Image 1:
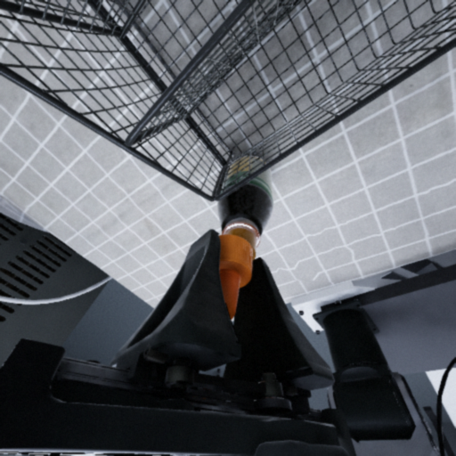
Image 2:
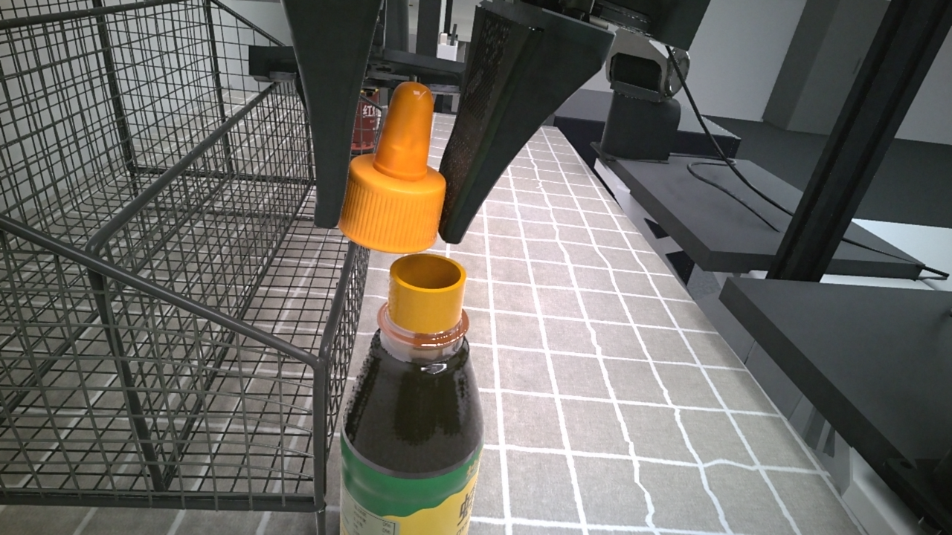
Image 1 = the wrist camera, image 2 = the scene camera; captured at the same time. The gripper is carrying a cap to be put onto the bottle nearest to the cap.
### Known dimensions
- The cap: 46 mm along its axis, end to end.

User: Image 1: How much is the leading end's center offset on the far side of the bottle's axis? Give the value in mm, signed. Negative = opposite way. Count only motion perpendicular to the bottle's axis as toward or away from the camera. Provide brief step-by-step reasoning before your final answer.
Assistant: Image 1: leading end at (228, 251), bottle at (238, 254)
Image 2: leading end at (387, 229), bottle at (428, 271)
Let g be the gap along the axis, d the offset away from image 1's camera, and s the offset to the right in image 1
s ≈ -7.2 mm
In image 1 it looks -0.8 mm out along the axis: 0.68 g + 0.73 d + 0.02 s = -0.8
In image 2 it looks 12.3 mm out along the axis: 0.87 g - 0.33 d + 0.38 s = 12.3
Solving: g = 12.5 mm, d = -12.6 mm
Answer: -12.6
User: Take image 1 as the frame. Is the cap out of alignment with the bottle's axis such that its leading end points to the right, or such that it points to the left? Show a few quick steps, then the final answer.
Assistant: Leading end at (228, 251)
30 mm back along its center line: (225, 291)
If it were straight, that would be at (221, 287)
The difference has a component of 4.0 px to the right
At about 1.81 px/mm, that's 4.0 / 1.81 = 2.2 mm
Its rear end leans asin(2.2 / 30) = 4° that way, so its leading end points to the left
Answer: left
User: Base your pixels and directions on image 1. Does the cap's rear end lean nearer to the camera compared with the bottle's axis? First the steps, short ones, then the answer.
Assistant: If it were straight, the cap would be seen about 42° from end-on
It's seen about 48° from end-on
Its rear end leans 48 - 42 = 6° further from the camera, so its leading end points nearer to the camera
Answer: no
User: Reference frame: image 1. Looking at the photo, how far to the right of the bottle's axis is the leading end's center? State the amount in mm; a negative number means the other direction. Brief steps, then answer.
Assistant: Leading end at (228, 251), bottle at (238, 254)
Gap along the axis ≈ 12.5 mm
Pushed straight on, it lands at (230, 239)
Its miss has a component of 9.9 px to the left
Scale that way ≈ 1.39 px/mm
Offset = 9.9 / 1.39 = 7.1 mm
Answer: -7.1
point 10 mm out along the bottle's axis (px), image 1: (237, 263)
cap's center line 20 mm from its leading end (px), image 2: (398, 170)
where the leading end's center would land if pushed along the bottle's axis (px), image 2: (385, 263)
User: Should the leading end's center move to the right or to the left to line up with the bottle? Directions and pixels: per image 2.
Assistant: right
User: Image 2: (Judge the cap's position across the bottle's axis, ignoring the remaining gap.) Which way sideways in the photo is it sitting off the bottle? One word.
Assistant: left
